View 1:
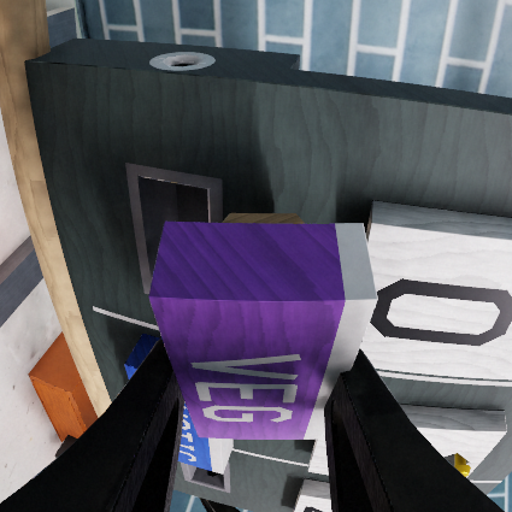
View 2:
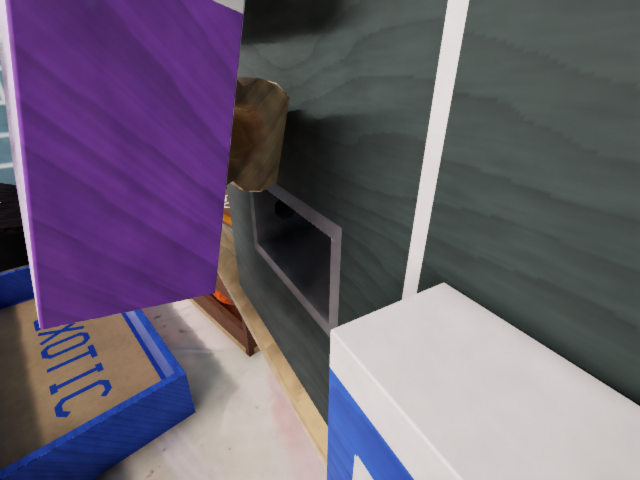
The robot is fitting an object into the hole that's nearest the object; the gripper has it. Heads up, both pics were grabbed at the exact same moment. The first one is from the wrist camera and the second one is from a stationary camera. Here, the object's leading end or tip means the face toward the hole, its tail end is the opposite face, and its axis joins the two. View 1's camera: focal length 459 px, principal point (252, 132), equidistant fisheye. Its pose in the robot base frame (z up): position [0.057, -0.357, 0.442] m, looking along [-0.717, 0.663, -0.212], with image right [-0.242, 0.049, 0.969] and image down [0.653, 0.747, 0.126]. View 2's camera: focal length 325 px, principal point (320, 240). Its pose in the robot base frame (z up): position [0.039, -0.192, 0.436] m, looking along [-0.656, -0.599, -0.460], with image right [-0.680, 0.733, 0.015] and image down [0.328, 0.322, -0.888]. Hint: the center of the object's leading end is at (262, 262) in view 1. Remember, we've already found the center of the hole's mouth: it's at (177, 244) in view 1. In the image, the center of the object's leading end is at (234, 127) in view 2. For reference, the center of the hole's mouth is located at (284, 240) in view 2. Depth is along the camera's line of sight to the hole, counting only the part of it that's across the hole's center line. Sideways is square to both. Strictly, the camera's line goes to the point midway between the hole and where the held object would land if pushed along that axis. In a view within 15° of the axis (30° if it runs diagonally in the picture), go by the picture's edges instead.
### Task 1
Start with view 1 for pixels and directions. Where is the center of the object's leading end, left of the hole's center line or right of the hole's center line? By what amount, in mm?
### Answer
22.8 mm right
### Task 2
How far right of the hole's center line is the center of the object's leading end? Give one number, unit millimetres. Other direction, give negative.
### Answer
22.8
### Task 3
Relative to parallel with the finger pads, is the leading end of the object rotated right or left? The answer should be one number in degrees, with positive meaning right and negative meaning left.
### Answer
0
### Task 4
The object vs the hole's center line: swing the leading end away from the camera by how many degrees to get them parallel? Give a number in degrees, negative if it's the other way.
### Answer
5
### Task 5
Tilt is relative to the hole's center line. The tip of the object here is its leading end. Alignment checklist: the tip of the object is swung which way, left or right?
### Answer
left
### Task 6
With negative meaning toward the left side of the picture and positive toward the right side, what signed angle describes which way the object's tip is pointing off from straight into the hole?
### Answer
-17°
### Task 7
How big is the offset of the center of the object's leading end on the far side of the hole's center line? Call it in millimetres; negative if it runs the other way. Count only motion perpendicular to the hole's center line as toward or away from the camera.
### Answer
-16.1
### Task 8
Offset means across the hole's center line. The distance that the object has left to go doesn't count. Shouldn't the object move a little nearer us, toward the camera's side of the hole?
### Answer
No
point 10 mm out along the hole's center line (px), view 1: (163, 266)
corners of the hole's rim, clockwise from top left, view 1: (139, 177), (208, 189), (212, 302), (153, 287)
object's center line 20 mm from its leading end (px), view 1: (261, 330)
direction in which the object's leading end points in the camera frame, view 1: [0.02, -0.59, 0.81]
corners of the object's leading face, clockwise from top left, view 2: (200, 82), (293, 94), (278, 186), (196, 148)
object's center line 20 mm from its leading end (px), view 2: (131, 110)
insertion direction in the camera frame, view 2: [0.86, -0.23, 0.45]
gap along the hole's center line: 7.7 mm
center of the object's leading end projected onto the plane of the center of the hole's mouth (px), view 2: (267, 124)
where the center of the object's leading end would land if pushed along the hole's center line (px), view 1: (269, 244)
